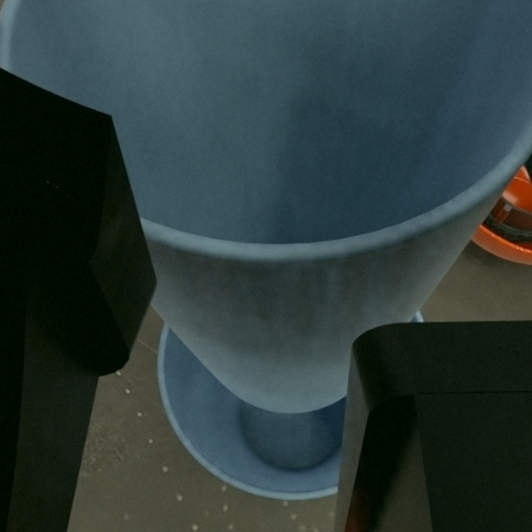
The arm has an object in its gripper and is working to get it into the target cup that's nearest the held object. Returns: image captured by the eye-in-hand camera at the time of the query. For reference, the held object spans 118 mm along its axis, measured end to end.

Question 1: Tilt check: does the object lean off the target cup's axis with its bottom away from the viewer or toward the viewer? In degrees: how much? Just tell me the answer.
5° toward
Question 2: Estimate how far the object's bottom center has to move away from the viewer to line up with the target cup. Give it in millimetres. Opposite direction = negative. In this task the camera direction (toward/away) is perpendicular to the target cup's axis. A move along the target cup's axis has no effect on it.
-7.8
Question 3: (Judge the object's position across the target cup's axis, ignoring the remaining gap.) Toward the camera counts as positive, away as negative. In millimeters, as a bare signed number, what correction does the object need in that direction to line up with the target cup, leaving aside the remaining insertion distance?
7.8
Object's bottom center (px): [291, 325]
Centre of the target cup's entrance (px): [295, 353]
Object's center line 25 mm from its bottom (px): [290, 292]
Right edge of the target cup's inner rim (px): [424, 352]
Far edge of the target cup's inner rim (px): [294, 235]
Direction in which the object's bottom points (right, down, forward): [-0.01, 0.46, 0.89]
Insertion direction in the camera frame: [-0.02, 0.38, 0.92]
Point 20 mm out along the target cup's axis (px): [295, 335]
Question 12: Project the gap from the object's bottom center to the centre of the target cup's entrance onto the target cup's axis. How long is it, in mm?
Hard to tell from nearly end-on: about 0 to 18 mm. A look from the side would help.
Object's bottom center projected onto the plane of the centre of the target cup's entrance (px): [291, 329]
